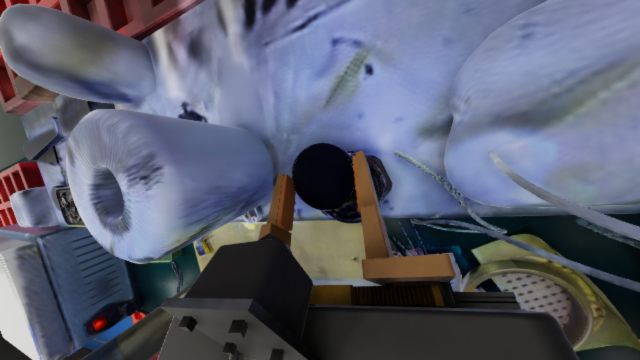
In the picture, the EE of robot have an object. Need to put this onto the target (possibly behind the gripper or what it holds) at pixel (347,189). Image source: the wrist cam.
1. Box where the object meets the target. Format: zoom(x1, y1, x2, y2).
zoom(270, 110, 440, 280)
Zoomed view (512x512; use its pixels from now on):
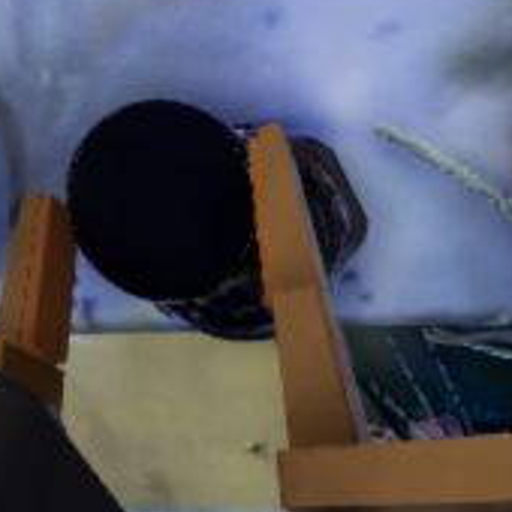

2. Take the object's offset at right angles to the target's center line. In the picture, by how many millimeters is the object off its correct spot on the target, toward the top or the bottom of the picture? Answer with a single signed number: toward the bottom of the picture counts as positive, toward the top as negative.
-8.7 mm

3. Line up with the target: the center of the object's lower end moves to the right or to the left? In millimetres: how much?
Right, 14.5 mm

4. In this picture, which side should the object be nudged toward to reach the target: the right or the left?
It should be nudged toward the right.

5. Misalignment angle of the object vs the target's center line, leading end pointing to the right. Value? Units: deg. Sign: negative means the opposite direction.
-1
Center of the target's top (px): (233,238)
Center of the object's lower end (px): (161,202)
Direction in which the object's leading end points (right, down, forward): [0.33, -0.20, 0.92]
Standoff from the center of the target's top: 8.1 mm
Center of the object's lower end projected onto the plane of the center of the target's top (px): (172,197)
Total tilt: 2°
